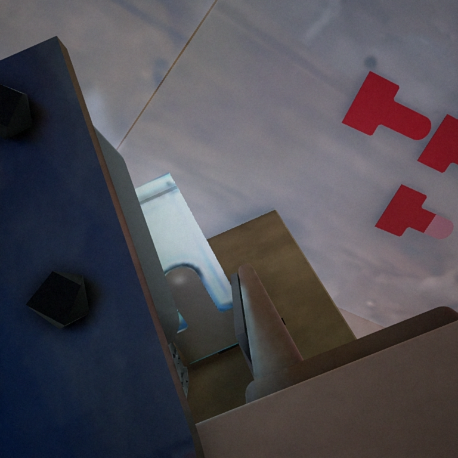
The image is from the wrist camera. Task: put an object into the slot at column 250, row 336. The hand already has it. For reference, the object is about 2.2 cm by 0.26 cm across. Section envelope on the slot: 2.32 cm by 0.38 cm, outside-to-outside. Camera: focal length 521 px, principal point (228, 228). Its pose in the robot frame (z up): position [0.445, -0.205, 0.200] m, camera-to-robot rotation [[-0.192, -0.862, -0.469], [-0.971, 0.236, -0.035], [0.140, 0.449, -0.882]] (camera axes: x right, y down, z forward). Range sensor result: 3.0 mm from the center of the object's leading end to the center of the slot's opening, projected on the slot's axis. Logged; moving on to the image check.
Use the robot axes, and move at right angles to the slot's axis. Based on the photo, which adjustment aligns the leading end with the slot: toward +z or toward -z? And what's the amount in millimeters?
-z, 3.8 mm

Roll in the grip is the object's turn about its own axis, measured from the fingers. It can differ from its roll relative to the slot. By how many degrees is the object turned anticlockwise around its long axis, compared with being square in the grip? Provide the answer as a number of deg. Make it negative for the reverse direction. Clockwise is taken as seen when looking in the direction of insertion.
1

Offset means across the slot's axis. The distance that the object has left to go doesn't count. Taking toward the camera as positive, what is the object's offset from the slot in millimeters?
2.4 mm

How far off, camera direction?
2.4 mm too close to the camera.

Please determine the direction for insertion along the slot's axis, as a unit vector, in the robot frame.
[-0.98, -0.20, 0.00]

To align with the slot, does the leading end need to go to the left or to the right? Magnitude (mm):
Right, 8.8 mm

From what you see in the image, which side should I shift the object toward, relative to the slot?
The right

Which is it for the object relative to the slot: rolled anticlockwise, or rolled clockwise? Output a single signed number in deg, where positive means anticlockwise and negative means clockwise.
-1

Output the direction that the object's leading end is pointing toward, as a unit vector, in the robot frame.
[-0.96, -0.19, -0.22]

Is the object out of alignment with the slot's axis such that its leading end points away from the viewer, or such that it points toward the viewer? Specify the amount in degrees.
Away, 13 degrees

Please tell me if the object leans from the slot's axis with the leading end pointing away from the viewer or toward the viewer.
Away
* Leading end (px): (223, 347)
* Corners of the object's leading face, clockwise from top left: (189, 358), (255, 330), (257, 336), (190, 365)
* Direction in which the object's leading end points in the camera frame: [0.33, 0.68, 0.65]
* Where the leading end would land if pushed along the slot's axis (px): (227, 354)
